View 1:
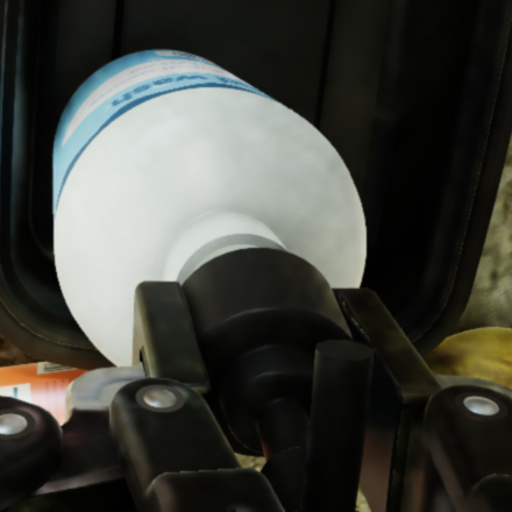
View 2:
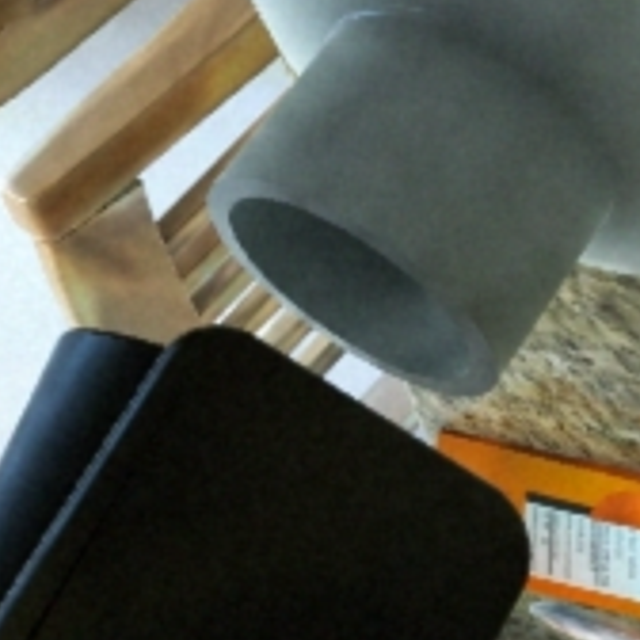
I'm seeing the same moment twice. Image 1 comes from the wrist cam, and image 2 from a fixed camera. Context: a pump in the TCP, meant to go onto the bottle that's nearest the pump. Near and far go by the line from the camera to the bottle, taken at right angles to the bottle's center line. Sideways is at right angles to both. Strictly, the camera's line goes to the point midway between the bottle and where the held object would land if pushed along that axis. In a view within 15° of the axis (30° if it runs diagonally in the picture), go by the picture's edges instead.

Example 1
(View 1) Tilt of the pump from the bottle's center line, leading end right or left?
Right

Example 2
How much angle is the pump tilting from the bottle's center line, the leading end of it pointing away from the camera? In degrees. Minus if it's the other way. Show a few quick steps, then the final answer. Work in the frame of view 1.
If it were straight, the pump would be seen about 22° from end-on
It's seen about 34° from end-on
Its back end leans 34 - 22 = 12° away from the camera, so its leading end points towards the camera
Answer: -12

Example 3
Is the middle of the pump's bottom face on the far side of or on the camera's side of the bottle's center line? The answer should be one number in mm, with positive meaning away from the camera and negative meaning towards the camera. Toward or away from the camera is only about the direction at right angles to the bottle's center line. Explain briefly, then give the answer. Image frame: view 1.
View 1: leading end at (252, 318), bottle at (240, 298)
View 2: leading end at (244, 414), bottle at (342, 292)
Let g be the gap along the axis, d the offset away from view 1's camera, and s the offset to the right in view 1
s ≈ 0.1 mm
In view 1 it looks 3.7 mm out along the axis: 0.36 g + 0.93 d = 3.7
In view 2 it looks 10.8 mm out along the axis: 0.94 g - 0.16 d - 0.29 s = 10.8
Solving: g = 11.4 mm, d = -0.5 mm
Answer: -0.5

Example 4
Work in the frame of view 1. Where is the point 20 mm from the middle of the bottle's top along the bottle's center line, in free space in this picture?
(263, 338)

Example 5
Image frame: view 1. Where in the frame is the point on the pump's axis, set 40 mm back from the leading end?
(301, 486)

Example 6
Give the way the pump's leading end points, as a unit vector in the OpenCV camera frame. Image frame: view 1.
[0.00, -0.42, 0.91]

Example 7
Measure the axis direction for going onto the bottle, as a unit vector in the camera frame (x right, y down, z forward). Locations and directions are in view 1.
[-0.03, -0.20, 0.98]

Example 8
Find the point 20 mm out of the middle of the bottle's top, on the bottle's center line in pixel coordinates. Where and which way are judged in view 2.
(173, 519)

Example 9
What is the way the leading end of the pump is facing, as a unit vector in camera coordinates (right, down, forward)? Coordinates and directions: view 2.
[0.41, -0.87, 0.27]

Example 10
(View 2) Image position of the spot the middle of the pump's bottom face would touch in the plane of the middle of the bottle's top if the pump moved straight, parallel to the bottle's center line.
(337, 289)

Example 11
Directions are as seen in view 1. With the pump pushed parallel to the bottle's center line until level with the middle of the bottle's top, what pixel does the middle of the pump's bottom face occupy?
(239, 296)

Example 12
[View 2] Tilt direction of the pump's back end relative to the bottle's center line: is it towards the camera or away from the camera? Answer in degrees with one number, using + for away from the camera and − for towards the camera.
2
